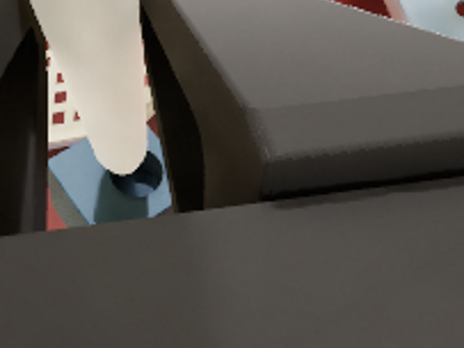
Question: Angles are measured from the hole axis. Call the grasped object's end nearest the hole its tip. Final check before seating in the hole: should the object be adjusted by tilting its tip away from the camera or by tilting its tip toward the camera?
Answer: It should be adjusted by tilting its tip 15° toward the camera.

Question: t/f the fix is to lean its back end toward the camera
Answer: false

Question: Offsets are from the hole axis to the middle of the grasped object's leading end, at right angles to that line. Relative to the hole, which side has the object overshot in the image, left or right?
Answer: Left

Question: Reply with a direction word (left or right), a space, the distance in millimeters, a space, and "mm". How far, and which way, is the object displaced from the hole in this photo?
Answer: left 6 mm

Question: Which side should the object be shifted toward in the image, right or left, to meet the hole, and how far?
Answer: Right, 6 mm

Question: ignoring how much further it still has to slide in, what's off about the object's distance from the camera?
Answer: it's too far

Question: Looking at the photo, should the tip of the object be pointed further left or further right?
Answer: It should be pointed further left.
